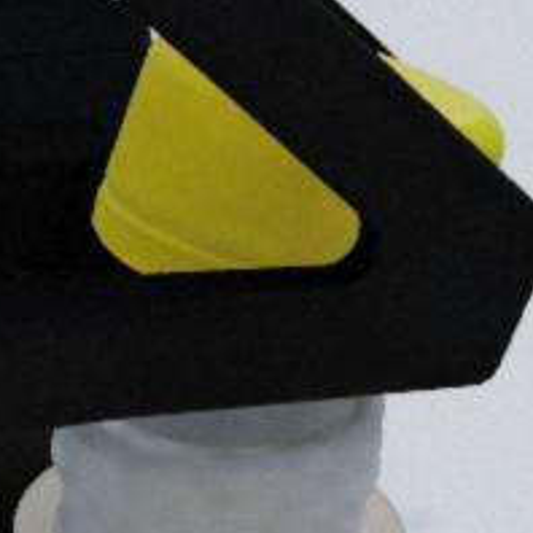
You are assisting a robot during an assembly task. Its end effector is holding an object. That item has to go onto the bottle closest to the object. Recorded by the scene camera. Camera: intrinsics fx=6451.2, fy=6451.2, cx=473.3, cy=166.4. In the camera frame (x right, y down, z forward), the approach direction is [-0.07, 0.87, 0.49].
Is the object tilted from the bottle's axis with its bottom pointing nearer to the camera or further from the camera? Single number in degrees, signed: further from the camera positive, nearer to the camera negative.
-16
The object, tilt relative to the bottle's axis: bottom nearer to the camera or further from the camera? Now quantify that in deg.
Nearer, 16°
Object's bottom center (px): [273, 278]
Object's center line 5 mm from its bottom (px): [290, 221]
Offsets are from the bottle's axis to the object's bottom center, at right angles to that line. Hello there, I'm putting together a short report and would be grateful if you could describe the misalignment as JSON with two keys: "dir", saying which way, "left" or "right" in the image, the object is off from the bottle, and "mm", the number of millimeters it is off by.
{"dir": "right", "mm": 3.7}
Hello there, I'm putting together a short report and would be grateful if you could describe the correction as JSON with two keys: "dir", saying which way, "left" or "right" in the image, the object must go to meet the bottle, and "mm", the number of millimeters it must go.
{"dir": "left", "mm": 3.7}
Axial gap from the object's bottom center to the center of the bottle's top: 6.5 mm
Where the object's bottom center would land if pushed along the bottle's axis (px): [269, 347]
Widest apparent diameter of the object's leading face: 383 px
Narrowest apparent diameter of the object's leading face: 92 px
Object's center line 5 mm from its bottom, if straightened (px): [277, 225]
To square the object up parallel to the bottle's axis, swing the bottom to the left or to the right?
Right
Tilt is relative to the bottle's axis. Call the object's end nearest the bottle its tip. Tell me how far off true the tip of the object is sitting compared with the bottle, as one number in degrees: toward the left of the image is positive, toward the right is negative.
12°
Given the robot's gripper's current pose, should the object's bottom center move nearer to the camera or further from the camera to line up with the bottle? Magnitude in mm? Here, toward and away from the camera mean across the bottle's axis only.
Nearer, 4.4 mm
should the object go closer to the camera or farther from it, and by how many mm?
closer to the camera, 4.4 mm
